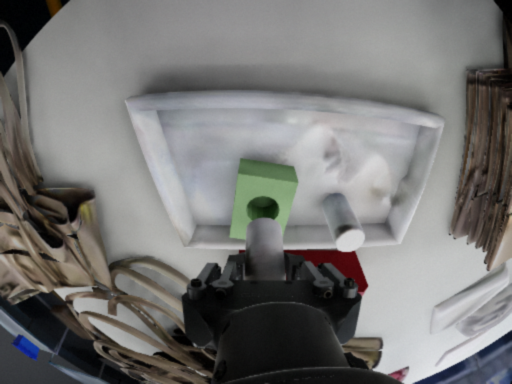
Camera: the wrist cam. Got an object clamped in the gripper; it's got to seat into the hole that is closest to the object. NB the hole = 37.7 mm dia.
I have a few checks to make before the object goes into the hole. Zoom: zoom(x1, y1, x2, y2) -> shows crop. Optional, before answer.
zoom(160, 160, 300, 300)
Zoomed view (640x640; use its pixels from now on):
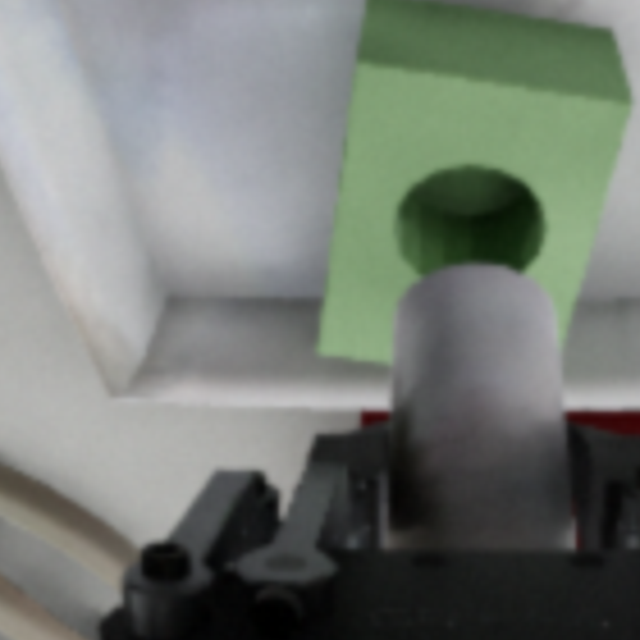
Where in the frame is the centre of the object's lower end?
(474, 311)
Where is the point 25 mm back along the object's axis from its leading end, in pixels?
(476, 401)
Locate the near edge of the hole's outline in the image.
(468, 164)
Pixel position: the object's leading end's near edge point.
(473, 258)
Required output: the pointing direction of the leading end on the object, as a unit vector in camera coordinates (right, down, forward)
[0.00, -0.65, 0.76]
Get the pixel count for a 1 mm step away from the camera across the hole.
3.3
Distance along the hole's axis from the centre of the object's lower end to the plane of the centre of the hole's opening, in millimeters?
34.8 mm
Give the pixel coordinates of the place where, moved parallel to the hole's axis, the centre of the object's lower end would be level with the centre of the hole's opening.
(472, 221)
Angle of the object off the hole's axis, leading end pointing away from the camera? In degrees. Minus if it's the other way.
-9
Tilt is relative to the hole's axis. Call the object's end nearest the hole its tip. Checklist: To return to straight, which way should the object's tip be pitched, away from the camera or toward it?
The tip should be pitched 9° away from the camera.
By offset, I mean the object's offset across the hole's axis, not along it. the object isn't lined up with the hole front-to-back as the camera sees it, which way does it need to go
back, away from the camera
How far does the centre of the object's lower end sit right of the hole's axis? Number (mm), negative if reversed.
0.8
